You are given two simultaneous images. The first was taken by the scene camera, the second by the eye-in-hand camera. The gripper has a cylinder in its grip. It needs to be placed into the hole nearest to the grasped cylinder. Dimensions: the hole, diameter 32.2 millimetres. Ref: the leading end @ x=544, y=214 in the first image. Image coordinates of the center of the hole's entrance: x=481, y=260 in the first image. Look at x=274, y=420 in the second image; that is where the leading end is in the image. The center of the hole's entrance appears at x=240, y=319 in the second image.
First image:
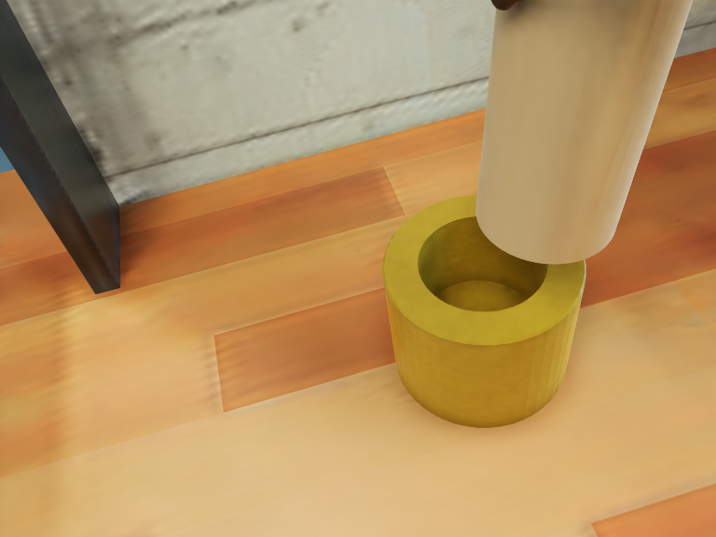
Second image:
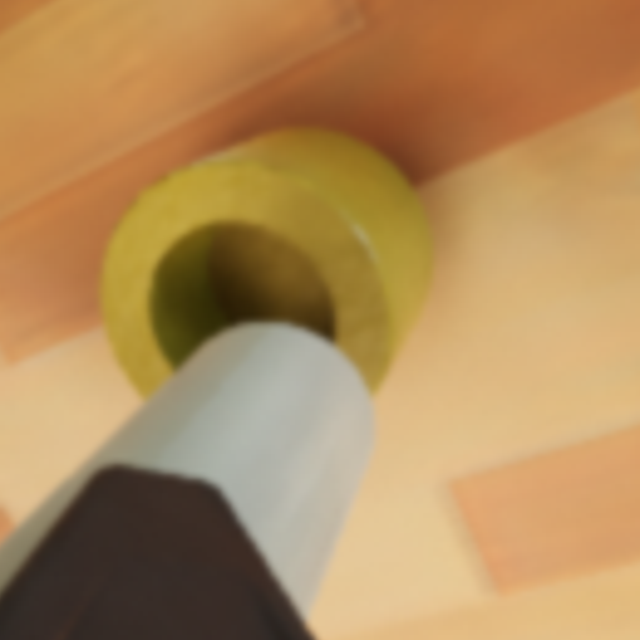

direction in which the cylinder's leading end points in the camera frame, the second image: [0.20, -0.41, 0.89]
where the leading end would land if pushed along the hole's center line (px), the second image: x=318, y=363
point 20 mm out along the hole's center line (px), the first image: x=483, y=202
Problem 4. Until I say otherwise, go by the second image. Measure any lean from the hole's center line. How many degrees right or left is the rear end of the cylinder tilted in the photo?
3° right.
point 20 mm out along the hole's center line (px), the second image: x=193, y=360
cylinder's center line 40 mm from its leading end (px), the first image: x=581, y=40
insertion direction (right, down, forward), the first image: [0.12, 0.66, 0.74]
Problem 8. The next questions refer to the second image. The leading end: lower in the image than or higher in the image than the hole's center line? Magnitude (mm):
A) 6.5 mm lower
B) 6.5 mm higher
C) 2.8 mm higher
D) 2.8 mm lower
A
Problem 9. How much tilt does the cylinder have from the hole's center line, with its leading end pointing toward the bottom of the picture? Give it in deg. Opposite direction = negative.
1
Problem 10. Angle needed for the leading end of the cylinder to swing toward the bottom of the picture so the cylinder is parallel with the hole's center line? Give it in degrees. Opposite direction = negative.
-1
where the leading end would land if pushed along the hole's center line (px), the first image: x=535, y=284
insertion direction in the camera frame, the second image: [0.26, -0.42, 0.87]
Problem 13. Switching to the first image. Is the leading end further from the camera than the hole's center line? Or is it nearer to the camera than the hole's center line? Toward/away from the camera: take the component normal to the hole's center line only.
nearer
